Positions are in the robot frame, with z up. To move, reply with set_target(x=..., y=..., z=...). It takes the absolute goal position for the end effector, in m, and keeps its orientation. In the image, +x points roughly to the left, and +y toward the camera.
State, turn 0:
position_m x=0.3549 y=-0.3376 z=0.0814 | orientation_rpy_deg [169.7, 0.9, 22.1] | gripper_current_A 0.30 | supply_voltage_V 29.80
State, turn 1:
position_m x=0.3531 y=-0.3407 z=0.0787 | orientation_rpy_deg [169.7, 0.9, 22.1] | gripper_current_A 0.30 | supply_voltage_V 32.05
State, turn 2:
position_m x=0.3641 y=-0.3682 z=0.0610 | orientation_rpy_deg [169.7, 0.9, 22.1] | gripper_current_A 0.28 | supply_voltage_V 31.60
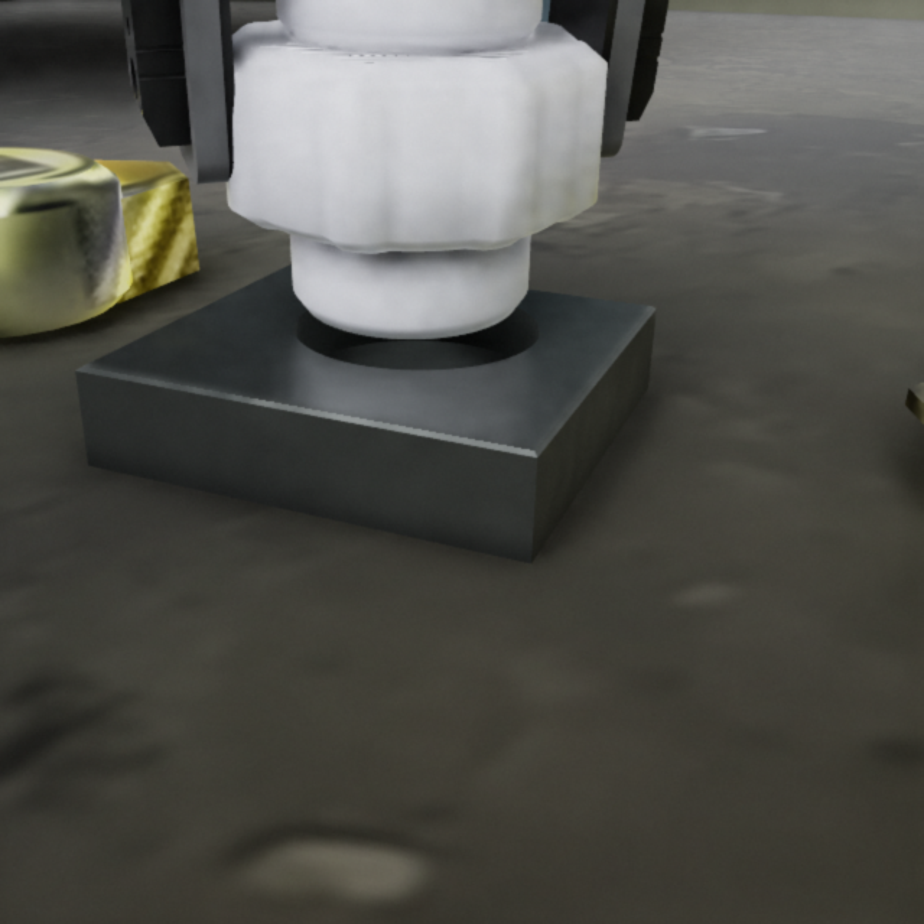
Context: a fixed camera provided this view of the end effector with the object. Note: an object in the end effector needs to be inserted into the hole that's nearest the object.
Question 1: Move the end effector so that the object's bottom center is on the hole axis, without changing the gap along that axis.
set_target(x=0.3626, y=-0.3641, z=0.0610)
